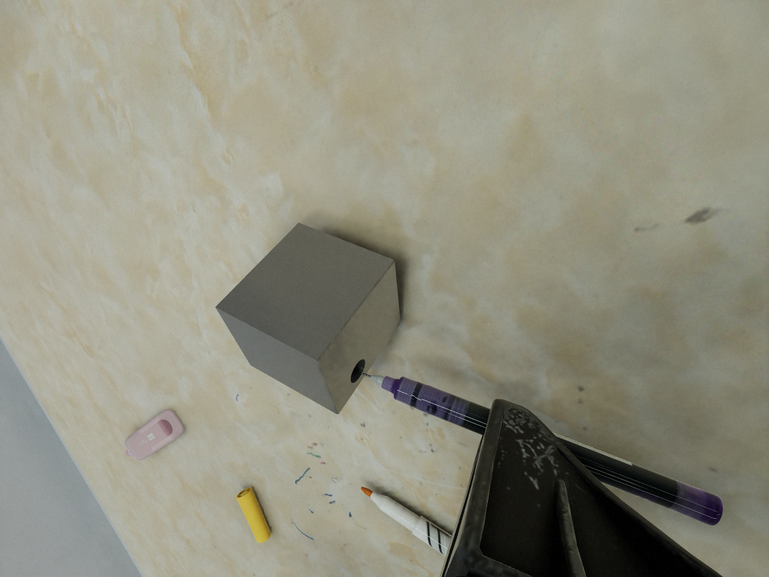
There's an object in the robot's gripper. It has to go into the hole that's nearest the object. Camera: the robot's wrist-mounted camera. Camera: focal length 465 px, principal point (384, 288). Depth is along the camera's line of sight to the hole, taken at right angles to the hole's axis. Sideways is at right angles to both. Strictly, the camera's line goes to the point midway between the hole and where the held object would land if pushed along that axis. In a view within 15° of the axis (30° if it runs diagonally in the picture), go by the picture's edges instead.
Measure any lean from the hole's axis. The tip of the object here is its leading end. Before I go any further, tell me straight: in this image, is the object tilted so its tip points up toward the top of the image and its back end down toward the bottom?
No
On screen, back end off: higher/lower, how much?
Higher, 5.7°
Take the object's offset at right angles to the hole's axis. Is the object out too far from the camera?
No
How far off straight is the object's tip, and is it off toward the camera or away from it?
6.4°, toward the camera
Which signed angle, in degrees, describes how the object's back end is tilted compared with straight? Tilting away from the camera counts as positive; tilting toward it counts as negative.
+6.4°
